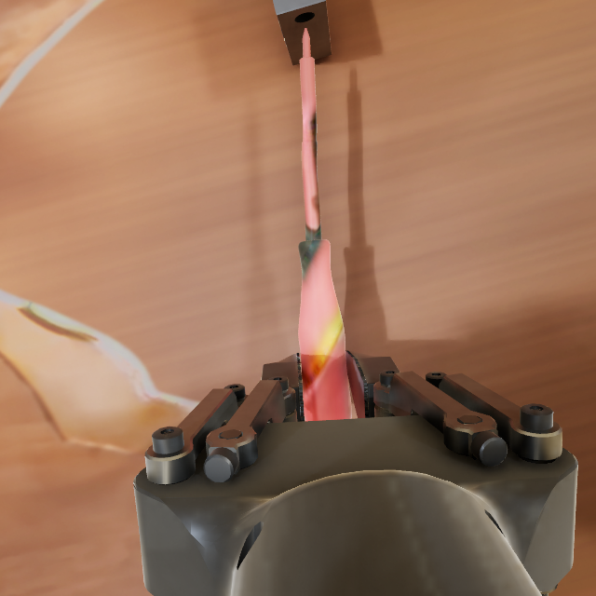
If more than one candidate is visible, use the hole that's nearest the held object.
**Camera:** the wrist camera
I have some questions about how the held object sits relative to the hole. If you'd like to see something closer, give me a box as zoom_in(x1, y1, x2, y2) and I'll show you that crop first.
zoom_in(240, 0, 360, 120)
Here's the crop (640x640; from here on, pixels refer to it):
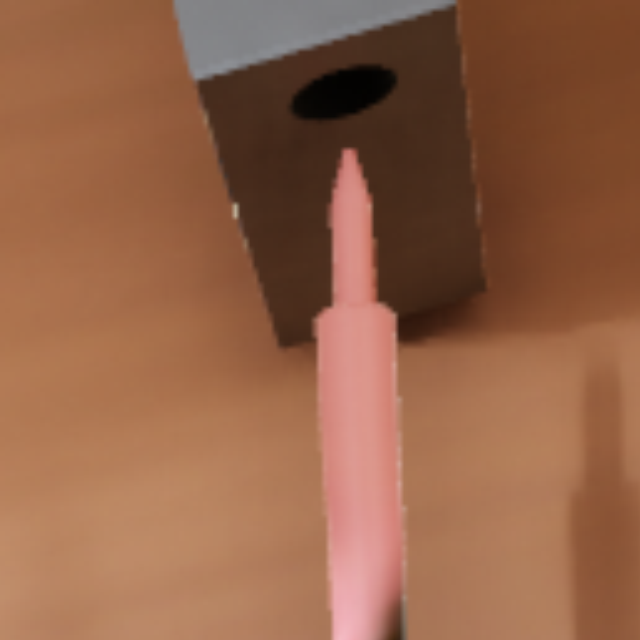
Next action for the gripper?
Swing the held object's rear end 10° right, pivoting on its leading end. Shift the held object 0.35 cm closer to the camera. Then guide it straight in.
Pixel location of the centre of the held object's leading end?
(348, 150)
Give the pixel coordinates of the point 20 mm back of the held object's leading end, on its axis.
(365, 428)
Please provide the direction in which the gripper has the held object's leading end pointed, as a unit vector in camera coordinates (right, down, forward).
[-0.06, -1.00, -0.06]
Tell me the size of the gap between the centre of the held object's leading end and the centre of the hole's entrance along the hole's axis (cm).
0.26
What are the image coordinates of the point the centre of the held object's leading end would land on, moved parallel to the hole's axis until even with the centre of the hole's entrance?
(340, 115)
